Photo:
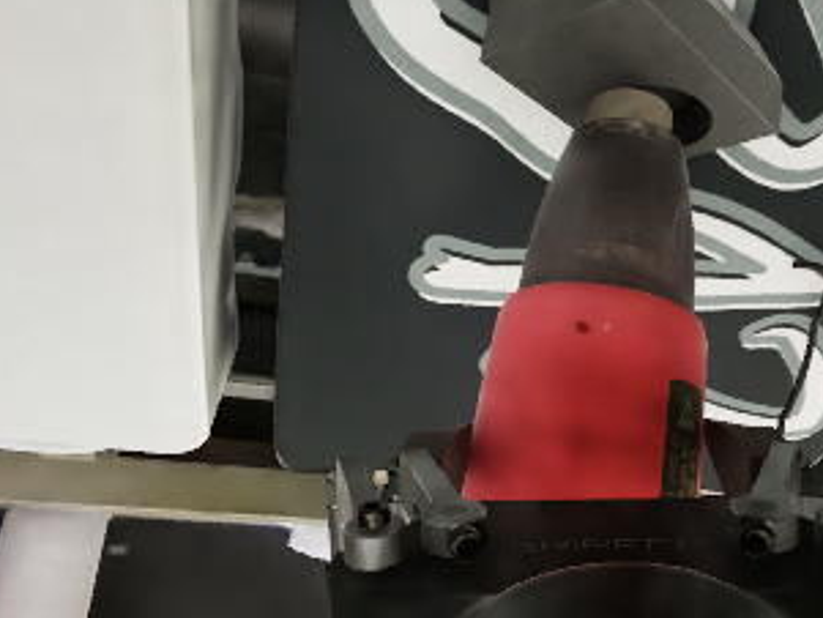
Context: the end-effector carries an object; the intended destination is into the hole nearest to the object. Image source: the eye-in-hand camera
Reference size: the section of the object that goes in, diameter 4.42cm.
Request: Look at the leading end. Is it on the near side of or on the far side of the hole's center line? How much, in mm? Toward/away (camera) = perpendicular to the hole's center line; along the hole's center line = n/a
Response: Near side, 10.2 mm

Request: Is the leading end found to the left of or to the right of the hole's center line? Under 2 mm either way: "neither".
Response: Left

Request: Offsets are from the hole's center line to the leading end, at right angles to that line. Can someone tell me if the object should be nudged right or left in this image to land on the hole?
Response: It should be nudged right.

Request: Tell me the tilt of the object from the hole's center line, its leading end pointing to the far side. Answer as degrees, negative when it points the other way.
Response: 1

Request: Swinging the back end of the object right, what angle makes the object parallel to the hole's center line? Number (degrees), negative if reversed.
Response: 0

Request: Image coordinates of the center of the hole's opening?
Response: [651, 119]

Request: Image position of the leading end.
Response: [630, 112]

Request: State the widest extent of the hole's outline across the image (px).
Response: 120 px

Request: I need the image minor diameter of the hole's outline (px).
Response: 64 px

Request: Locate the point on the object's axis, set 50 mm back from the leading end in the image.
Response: [614, 232]

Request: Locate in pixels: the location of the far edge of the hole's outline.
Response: [647, 149]

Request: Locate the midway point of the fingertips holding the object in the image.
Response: [586, 422]

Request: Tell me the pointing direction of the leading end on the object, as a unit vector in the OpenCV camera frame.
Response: [0.15, -0.94, 0.31]

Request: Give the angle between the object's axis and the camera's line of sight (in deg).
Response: 57°

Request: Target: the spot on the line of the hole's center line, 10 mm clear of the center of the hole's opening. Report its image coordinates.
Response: [649, 142]

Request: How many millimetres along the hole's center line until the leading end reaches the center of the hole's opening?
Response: 3.9 mm

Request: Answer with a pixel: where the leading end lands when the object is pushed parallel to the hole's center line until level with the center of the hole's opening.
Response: [631, 103]
